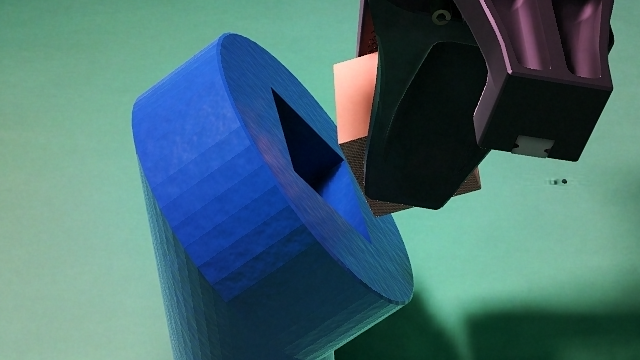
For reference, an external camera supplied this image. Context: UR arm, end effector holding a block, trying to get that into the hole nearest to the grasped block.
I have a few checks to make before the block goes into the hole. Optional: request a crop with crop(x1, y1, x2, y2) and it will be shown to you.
crop(200, 10, 460, 270)
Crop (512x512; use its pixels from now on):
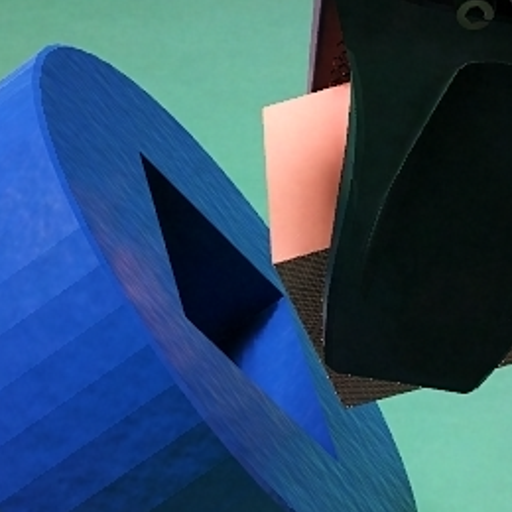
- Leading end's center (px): (302, 258)
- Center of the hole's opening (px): (238, 305)
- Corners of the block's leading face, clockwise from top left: (261, 107), (330, 253), (343, 410), (271, 264)
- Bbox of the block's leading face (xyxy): [261, 107, 343, 410]
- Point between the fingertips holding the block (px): (383, 264)
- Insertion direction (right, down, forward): [-0.80, 0.55, 0.26]
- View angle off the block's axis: 79 degrees
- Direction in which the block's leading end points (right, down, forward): [-0.94, 0.26, 0.22]
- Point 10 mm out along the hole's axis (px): (297, 264)
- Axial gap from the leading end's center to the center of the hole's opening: 10 mm
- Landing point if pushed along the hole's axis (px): (241, 300)
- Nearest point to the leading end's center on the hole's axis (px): (299, 263)
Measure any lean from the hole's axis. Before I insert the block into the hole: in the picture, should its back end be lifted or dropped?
Lifted
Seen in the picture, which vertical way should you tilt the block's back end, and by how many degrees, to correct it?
Up, 18°
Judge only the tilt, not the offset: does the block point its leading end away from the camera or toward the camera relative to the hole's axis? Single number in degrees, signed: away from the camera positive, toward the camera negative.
-1
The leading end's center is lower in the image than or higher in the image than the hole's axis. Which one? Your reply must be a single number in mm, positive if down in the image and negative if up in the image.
0
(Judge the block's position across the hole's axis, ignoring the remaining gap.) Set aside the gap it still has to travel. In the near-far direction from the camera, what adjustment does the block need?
Move it nearer the camera.
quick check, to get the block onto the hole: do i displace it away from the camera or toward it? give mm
toward the camera, 3 mm
